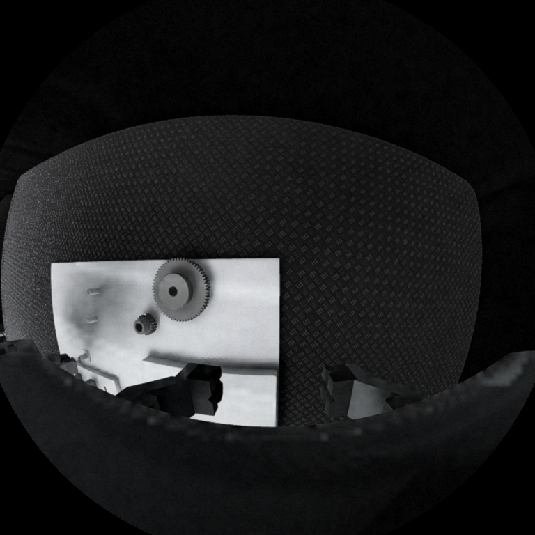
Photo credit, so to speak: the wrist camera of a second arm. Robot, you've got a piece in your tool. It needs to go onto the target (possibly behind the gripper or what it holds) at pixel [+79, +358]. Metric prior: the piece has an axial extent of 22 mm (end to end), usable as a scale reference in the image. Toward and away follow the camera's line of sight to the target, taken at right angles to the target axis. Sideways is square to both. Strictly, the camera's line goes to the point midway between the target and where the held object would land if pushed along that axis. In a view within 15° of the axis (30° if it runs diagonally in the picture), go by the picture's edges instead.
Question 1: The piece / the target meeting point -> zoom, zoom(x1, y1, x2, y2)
zoom(20, 300, 120, 400)
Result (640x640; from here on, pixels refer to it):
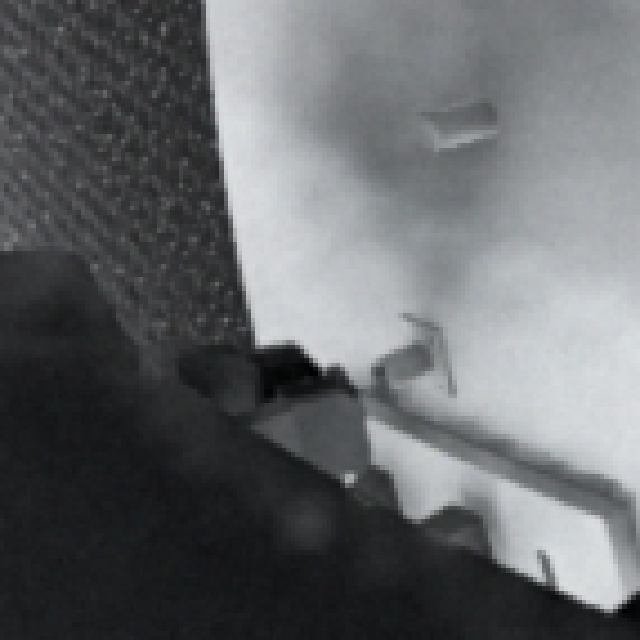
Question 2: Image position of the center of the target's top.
[379, 375]
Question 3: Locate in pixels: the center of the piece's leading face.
[350, 392]
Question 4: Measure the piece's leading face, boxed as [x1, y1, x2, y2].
[335, 361, 366, 423]
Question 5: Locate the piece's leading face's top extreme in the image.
[336, 362]
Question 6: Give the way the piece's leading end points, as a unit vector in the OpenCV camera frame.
[0.26, -0.11, 0.96]
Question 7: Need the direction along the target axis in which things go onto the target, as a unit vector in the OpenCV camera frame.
[0.03, 0.03, 1.00]
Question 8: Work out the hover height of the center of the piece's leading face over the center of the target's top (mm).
11.1 mm
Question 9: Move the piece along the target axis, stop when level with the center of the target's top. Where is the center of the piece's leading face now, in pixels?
[384, 378]
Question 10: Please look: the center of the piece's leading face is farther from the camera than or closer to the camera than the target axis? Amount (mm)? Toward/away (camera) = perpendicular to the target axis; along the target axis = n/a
Can't tell exactly from this view: probably between 4.0 mm closer and 7.0 mm farther. I'd look again from closer, or from another side.
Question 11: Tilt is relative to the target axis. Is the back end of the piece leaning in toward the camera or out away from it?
away
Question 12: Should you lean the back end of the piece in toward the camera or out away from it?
toward
